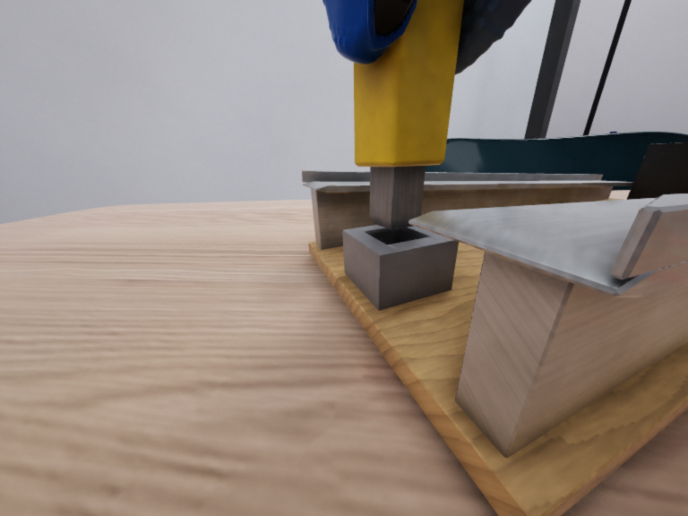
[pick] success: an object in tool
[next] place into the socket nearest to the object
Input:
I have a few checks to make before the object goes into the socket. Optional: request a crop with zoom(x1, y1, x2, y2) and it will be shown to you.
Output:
zoom(260, 10, 520, 270)
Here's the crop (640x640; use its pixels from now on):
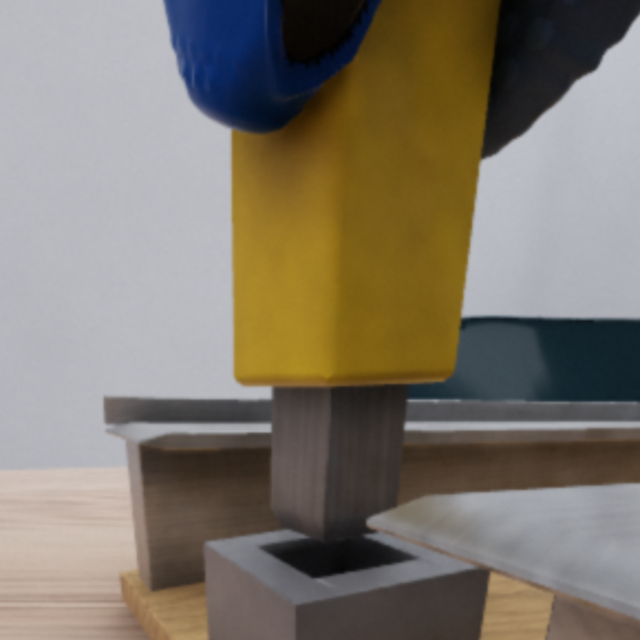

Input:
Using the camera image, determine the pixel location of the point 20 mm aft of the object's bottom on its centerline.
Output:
[339, 370]

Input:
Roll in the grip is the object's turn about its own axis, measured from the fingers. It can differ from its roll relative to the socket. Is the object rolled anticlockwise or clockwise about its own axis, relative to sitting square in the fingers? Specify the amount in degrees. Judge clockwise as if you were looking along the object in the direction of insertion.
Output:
clockwise, 5°

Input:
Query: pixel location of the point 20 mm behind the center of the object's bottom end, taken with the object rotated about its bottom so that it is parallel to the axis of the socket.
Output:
[336, 370]

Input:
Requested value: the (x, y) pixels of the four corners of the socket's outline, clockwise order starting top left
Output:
[260, 546], [349, 532], [415, 558], [315, 577]

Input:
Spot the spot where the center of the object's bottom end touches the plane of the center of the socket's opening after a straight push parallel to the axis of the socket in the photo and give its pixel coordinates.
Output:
[329, 552]

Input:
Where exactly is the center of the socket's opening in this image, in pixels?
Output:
[334, 552]

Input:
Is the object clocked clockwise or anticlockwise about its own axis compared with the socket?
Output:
anticlockwise

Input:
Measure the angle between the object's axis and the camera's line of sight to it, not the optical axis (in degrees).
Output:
76°

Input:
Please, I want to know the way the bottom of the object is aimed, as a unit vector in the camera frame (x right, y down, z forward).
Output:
[0.03, 0.93, 0.38]

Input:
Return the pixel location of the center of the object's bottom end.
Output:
[330, 530]

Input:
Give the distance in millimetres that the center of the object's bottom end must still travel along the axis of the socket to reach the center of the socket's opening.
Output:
3.1 mm

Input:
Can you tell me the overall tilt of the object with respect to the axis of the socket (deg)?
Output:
1°
